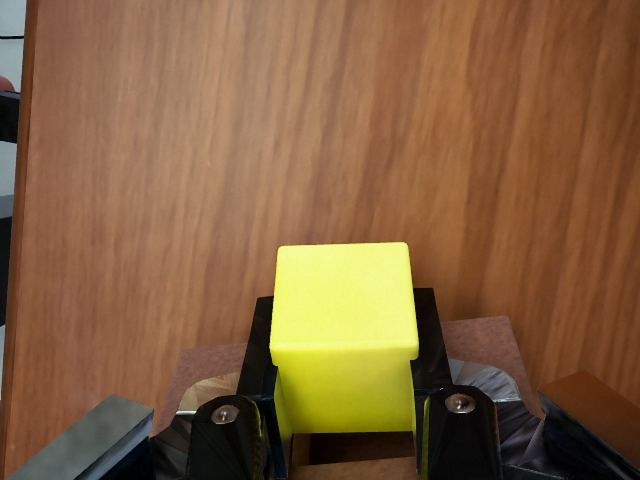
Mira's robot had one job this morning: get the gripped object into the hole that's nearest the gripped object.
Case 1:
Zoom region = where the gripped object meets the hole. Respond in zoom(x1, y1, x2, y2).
zoom(180, 140, 520, 480)
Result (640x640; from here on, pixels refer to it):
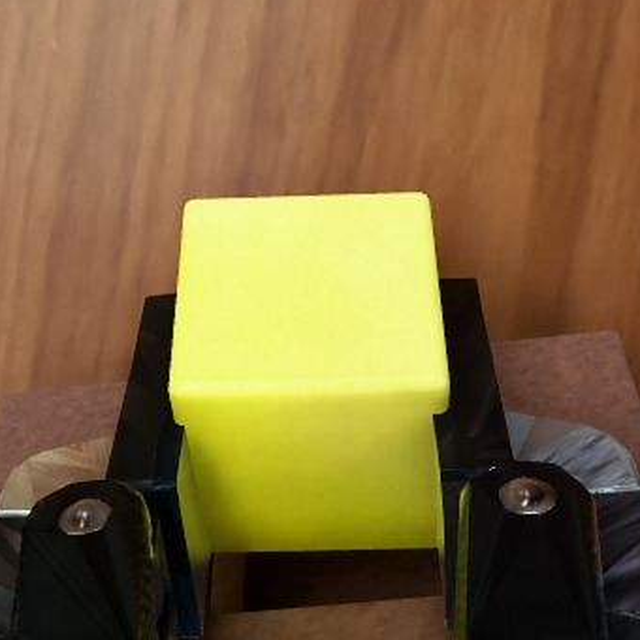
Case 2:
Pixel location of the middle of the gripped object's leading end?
[320, 449]
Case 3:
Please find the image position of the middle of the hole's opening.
[342, 499]
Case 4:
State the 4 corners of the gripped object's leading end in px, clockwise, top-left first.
[210, 360], [428, 355], [447, 553], [196, 557]
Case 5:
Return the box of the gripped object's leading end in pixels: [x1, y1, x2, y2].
[196, 355, 447, 557]
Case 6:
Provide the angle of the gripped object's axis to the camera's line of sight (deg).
38°
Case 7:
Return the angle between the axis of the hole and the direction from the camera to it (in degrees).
46°
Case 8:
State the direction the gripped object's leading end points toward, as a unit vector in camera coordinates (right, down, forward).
[0.06, 0.76, 0.65]
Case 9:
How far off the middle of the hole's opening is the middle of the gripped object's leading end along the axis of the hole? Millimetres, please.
5 mm
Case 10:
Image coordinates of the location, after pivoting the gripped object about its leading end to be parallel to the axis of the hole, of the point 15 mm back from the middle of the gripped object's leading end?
[301, 353]
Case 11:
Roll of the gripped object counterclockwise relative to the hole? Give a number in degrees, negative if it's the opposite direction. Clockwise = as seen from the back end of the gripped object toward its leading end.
0
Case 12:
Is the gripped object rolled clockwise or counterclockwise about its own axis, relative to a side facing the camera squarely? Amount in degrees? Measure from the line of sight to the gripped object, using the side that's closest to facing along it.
clockwise, 2°
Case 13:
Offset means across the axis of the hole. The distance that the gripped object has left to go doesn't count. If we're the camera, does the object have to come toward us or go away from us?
toward us
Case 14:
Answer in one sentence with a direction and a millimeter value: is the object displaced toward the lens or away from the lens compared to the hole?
It is displaced 4 mm away from the lens.
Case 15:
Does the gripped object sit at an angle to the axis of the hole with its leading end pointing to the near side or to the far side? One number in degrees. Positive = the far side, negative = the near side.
+11
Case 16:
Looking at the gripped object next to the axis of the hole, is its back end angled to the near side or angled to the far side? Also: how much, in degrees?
near side, 11°
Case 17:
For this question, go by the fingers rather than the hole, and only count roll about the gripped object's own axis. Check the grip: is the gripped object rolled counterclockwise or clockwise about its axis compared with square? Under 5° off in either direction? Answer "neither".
neither
